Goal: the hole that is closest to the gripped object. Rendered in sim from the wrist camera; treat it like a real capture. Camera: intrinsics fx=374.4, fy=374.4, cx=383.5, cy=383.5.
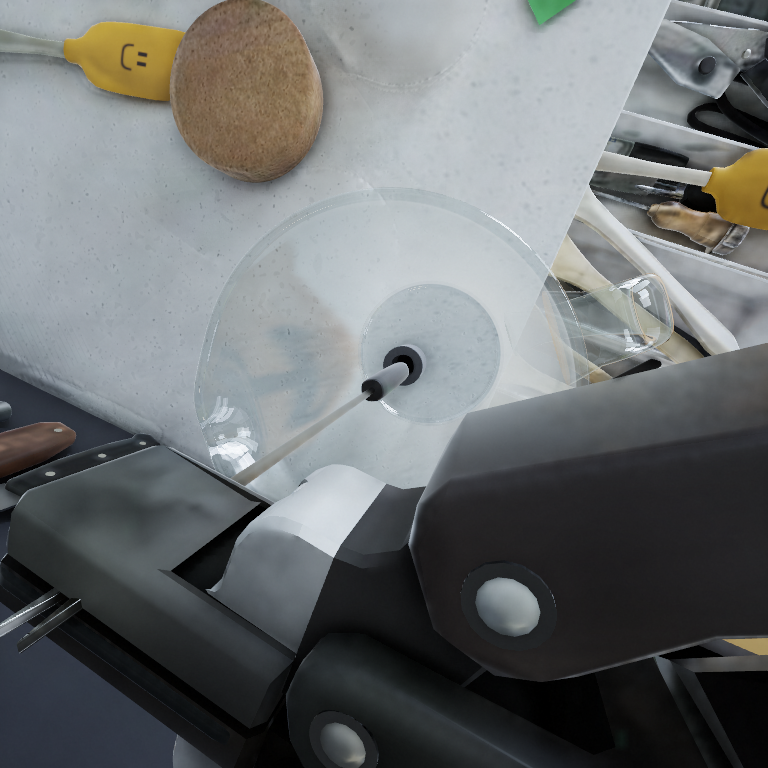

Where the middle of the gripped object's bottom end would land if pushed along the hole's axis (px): (406, 366)
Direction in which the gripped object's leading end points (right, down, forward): [0.21, -0.15, 0.97]
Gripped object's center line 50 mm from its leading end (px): (384, 381)
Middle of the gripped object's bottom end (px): (400, 370)
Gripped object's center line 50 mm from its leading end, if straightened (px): (385, 381)

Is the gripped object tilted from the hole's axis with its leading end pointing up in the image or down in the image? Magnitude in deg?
Up, 1°

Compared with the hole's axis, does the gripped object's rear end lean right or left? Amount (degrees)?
Left, 1°
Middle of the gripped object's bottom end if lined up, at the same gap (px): (396, 370)
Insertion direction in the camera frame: [0.20, -0.14, 0.97]
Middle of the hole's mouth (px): (402, 366)

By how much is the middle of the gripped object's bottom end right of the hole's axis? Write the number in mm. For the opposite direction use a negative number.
2.8

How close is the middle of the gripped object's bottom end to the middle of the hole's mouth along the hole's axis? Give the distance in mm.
Unclear from nearly end-on: about 15 to 44 mm. A side view would settle it.
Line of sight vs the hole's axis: 10°
